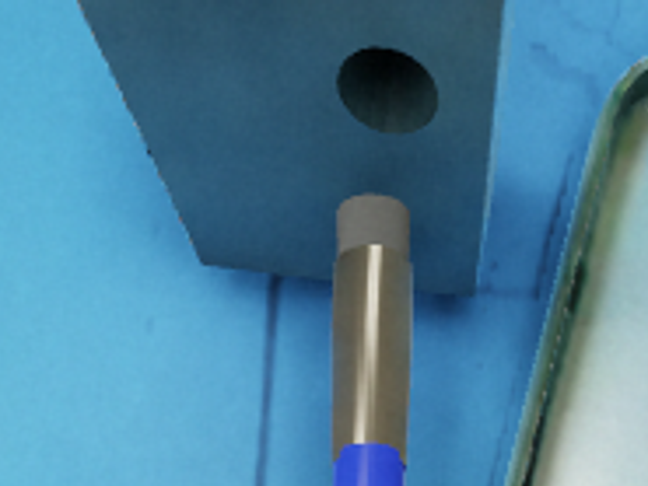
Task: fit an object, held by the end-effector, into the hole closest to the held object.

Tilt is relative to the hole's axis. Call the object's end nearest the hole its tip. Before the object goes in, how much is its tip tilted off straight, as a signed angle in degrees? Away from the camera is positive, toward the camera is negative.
+3°
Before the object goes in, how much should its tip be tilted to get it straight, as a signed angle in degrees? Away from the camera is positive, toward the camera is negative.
-3°
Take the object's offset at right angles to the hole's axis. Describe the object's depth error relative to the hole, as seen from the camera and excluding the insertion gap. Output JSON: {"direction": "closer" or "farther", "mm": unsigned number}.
{"direction": "farther", "mm": 6.7}
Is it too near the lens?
No
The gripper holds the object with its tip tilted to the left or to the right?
The tip is tilted to the left.
